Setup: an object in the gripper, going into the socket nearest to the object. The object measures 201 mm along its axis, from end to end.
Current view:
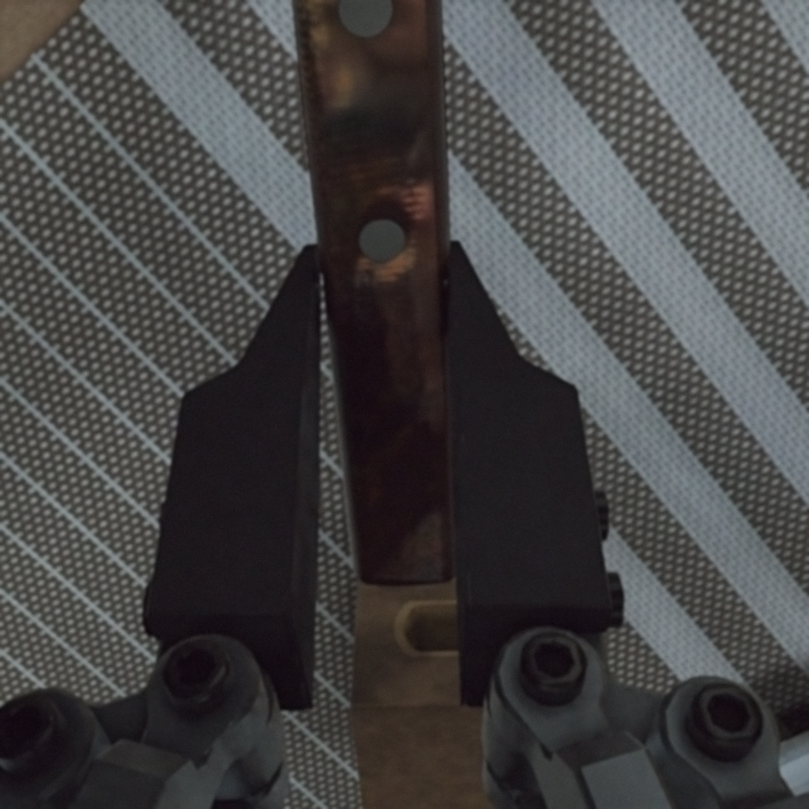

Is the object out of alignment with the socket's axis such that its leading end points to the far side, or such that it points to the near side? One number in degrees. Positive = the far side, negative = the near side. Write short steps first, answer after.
If it were straight, the object would be seen about 43° from end-on
It's seen about 43° from end-on
Its back end leans 43 - 43 = 0°
Answer: 0
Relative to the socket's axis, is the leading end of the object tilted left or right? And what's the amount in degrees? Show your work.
Leading end at [407, 570]
50 mm back along its center line: [390, 313]
If it were straight, that would be at [392, 312]
The difference has a component of 2.5 px left
At about 7.41 px/mm, that's 2.5 / 7.41 = 0.3 mm
Its back end leans asin(0.3 / 50) = 0° that way
Answer: 0°
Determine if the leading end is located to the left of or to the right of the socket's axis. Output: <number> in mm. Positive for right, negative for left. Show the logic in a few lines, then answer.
Leading end at [407, 570], socket at [456, 626]
Gap along the axis ≈ 16.8 mm
Pushed straight in, it lands at [411, 636]
Its miss has a component of 46.0 px left
Scale that way ≈ 5.63 px/mm
Offset = 46.0 / 5.63 = 8.2 mm
Answer: -8.2
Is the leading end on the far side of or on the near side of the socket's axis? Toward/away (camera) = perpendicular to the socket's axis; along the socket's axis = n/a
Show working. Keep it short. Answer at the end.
Leading end at [407, 570], socket at [456, 626]
Gap along the axis ≈ 16.8 mm
Pushed straight in, it lands at [411, 636]
Its miss has a component of 8.4 px to the near side
Scale that way ≈ 4.45 px/mm
Offset = 8.4 / 4.45 = 1.9 mm
Answer: Near side
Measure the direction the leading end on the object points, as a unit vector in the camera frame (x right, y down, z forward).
[0.05, 0.80, 0.60]
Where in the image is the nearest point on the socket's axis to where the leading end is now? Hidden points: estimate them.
[456, 560]
